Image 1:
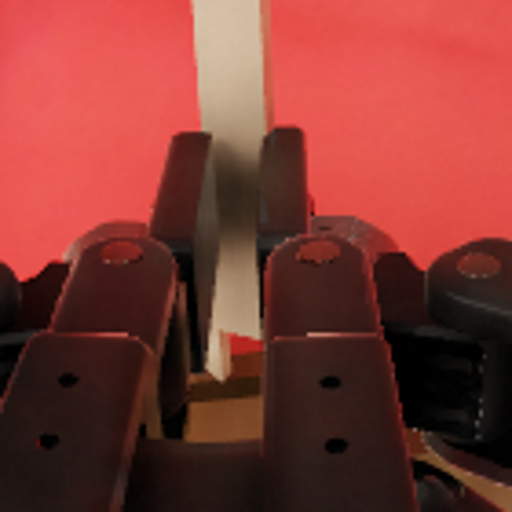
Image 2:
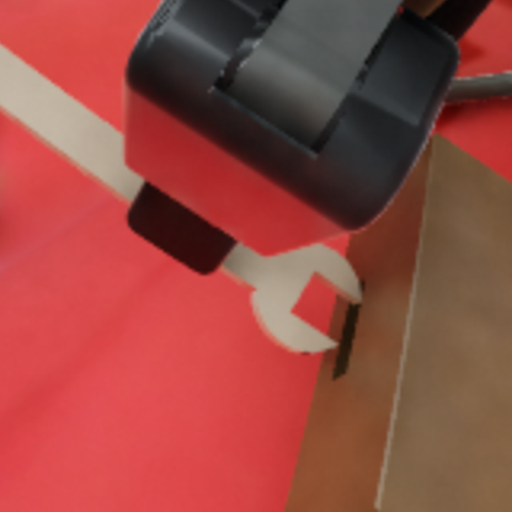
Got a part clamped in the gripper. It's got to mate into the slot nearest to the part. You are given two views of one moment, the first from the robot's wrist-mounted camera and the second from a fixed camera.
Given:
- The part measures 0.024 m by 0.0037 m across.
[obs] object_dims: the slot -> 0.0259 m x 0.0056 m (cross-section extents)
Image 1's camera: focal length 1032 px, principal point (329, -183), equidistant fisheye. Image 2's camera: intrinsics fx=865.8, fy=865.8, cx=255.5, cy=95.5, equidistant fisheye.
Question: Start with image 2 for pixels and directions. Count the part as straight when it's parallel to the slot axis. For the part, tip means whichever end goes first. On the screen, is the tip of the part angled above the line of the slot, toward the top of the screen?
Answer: No
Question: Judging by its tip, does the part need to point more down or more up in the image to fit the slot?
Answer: up
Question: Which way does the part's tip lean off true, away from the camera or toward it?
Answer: Toward
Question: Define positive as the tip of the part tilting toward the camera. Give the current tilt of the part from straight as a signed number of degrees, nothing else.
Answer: 7
